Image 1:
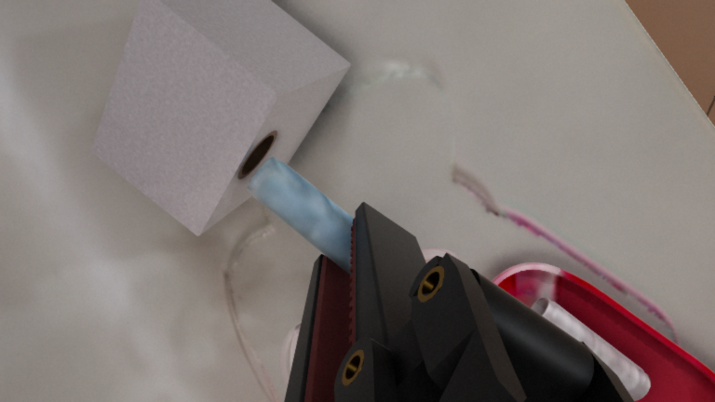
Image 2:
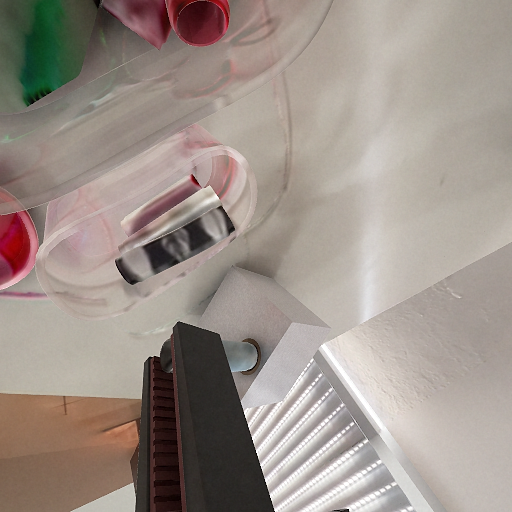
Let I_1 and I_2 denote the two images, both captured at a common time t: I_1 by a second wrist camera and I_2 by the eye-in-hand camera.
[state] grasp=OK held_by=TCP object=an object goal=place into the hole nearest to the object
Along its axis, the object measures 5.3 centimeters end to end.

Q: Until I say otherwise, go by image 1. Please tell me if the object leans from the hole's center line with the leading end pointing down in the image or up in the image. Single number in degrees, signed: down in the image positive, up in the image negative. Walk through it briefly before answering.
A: Leading end at (259, 172)
30 mm back along its center line: (329, 228)
If it were straight, that would be at (329, 227)
The difference has a component of 0.6 px down in the image
At about 2.99 px/mm, that's 0.6 / 2.99 = 0.2 mm
Its rear end leans asin(0.2 / 30) = 0° that way
Final answer: 0
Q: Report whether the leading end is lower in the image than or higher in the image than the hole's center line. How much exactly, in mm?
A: Lower, 4.2 mm
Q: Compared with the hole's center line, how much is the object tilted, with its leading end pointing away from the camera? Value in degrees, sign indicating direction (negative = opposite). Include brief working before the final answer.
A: If it were straight, the object would be seen about 78° from end-on
It's seen about 79° from end-on
Its rear end leans 79 - 78 = 1° farther from the camera, so its leading end points closer to the camera
Final answer: -1
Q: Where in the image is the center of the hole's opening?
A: (257, 155)
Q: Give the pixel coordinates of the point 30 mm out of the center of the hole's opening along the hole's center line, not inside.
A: (327, 210)
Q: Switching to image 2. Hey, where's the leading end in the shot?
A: (248, 356)
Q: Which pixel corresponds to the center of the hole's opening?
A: (247, 356)
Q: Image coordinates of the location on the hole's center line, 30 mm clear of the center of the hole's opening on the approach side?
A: (209, 356)
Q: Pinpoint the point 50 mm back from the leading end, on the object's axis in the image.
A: (174, 355)
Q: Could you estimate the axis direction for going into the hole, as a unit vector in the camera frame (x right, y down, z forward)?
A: [0.64, 0.26, 0.73]
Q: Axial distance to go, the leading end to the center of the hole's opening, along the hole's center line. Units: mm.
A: 4.1 mm
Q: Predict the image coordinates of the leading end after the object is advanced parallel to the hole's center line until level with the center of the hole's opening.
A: (253, 356)
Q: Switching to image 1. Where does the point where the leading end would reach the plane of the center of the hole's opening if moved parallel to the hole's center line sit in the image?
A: (249, 164)
